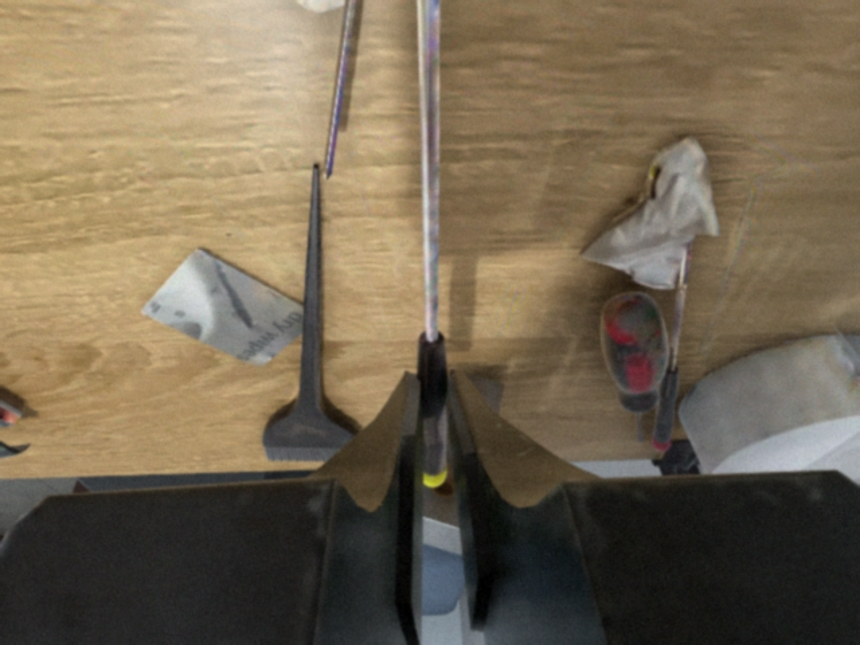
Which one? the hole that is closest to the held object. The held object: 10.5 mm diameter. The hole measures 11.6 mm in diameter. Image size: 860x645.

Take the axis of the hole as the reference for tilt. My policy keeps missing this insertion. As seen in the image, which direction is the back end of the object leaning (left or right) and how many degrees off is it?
Left, 7 degrees
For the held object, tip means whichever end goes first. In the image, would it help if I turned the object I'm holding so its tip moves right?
No
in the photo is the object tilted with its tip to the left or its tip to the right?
right
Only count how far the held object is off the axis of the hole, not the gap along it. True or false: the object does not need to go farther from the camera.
False
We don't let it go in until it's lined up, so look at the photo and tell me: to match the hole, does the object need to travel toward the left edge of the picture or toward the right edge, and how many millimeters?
Toward the right edge, 5.1 mm
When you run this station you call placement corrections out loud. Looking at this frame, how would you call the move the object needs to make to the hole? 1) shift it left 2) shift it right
2
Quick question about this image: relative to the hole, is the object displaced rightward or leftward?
It's displaced leftward.
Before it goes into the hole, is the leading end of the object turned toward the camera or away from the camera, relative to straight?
away
